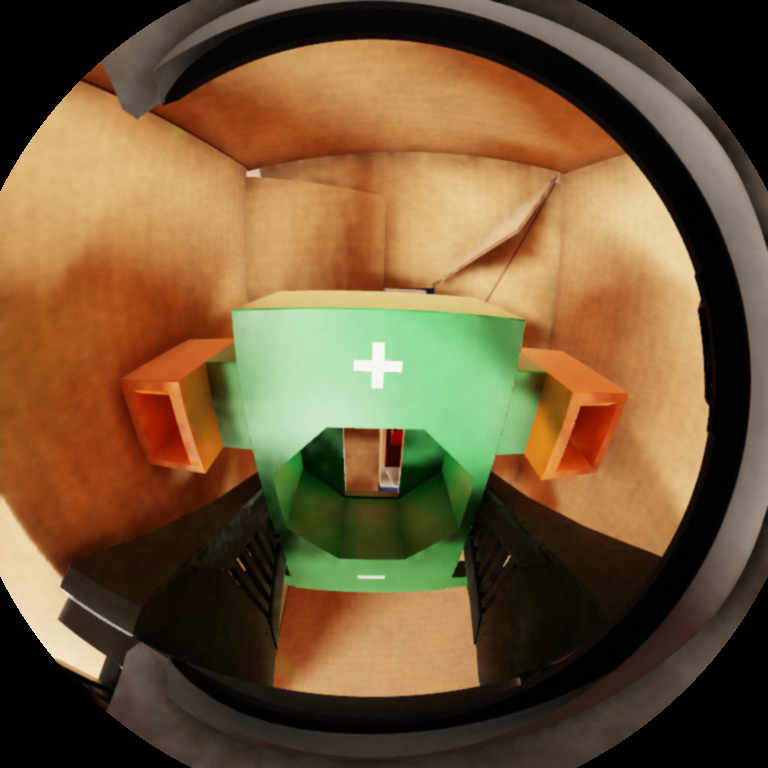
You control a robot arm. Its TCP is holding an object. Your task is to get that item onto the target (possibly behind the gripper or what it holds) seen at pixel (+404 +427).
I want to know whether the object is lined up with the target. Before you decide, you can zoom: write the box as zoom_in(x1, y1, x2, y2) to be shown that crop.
zoom_in(230, 250, 570, 590)
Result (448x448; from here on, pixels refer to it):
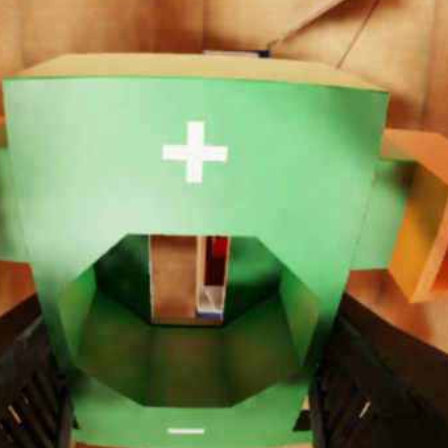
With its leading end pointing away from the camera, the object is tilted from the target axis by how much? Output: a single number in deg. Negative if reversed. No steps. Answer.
-1
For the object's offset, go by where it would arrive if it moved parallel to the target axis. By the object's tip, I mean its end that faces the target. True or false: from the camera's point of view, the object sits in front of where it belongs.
True
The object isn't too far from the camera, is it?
No, it isn't.
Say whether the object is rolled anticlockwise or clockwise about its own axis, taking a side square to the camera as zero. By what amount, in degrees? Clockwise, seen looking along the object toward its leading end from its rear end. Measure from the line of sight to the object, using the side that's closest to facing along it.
1° clockwise
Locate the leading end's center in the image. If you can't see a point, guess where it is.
[188, 250]
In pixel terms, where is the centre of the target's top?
[229, 233]
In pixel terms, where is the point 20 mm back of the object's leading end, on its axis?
[188, 301]
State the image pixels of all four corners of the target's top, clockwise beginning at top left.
[206, 167], [261, 168], [248, 287], [201, 287]
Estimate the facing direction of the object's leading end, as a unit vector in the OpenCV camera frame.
[-0.03, -0.40, 0.92]
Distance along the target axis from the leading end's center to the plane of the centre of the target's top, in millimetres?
14.8 mm
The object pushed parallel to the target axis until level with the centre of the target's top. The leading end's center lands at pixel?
[189, 223]
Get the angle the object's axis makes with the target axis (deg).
1
